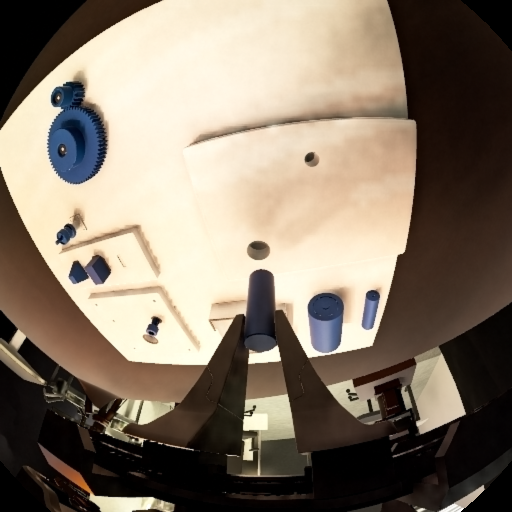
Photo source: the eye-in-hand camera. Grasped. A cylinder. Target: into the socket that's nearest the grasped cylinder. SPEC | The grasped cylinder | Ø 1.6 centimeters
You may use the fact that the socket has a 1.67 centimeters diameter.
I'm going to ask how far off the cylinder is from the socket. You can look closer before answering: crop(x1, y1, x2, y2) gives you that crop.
crop(180, 190, 360, 370)
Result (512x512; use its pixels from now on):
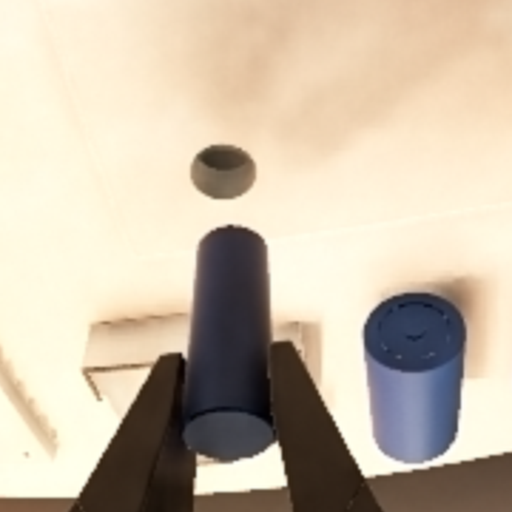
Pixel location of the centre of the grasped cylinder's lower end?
(232, 252)
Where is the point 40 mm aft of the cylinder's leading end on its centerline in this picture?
(229, 395)
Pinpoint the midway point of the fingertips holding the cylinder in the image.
(225, 363)
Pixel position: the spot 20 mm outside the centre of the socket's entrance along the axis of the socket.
(222, 222)
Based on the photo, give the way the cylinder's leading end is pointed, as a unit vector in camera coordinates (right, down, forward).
[0.03, -0.55, 0.83]
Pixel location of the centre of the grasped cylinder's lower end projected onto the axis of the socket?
(221, 240)
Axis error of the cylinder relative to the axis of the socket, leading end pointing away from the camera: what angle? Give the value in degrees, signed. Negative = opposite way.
2
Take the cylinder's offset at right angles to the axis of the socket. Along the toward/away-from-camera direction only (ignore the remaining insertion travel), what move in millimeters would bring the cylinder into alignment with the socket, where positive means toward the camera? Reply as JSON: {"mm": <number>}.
{"mm": 3.5}
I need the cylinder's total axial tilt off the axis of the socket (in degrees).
2 deg
